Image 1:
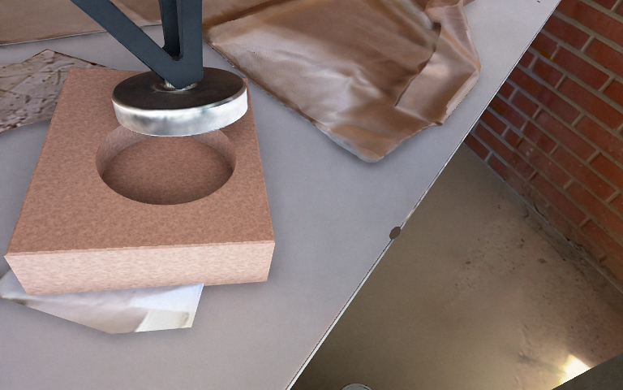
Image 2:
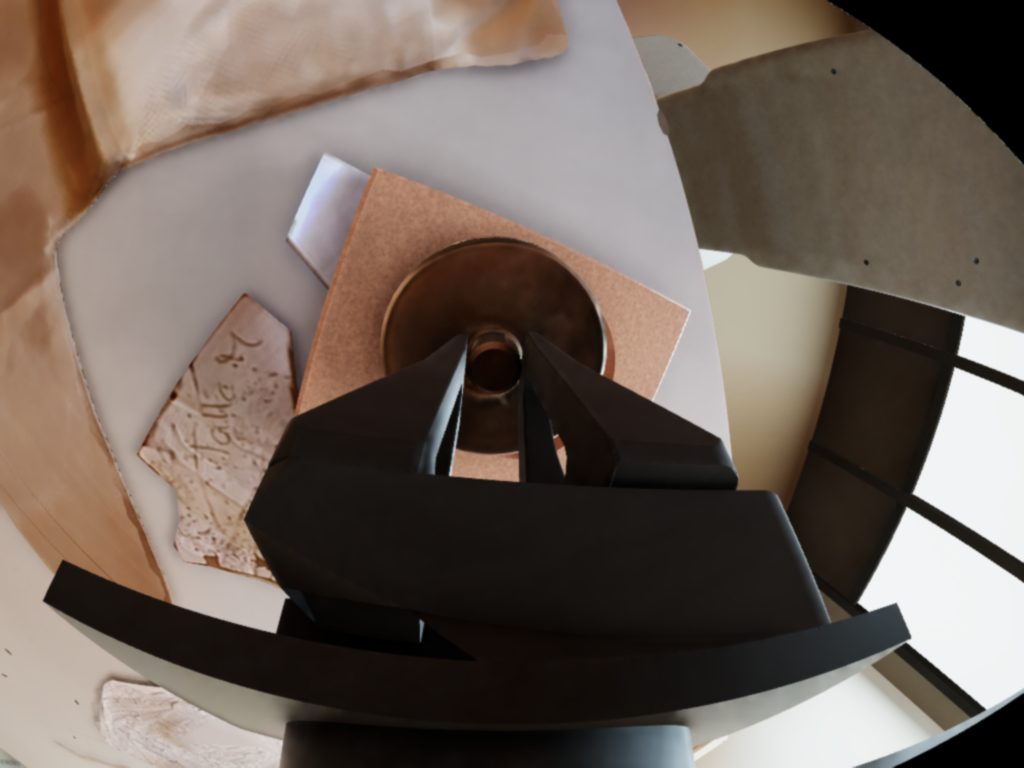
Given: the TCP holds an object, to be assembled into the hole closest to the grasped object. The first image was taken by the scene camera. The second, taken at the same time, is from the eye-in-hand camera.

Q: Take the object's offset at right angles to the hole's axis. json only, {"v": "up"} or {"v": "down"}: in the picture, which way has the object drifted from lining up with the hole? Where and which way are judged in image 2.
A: {"v": "up"}

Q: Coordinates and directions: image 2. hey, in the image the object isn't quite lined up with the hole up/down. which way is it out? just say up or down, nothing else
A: up

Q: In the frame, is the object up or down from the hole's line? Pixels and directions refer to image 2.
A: It's up from the line in the frame.

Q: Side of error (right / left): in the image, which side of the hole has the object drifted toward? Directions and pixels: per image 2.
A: Left

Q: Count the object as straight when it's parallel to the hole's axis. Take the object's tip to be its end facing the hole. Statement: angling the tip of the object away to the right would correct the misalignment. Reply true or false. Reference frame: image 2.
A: false

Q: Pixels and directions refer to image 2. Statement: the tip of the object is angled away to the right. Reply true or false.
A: true
